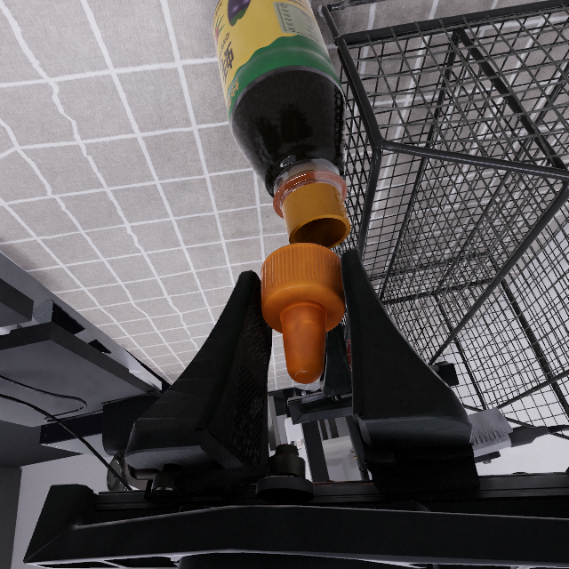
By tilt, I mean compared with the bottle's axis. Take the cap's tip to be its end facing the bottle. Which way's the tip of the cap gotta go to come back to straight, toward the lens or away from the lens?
Toward
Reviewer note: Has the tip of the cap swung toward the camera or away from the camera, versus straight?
The tip has swung 17° away from the camera.
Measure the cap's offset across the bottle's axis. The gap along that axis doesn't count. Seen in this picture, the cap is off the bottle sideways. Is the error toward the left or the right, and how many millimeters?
Toward the left, 10 mm
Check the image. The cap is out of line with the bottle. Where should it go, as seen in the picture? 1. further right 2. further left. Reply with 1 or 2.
1
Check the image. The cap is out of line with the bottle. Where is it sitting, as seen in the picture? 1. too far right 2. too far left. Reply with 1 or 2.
2
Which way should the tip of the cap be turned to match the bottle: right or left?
Left
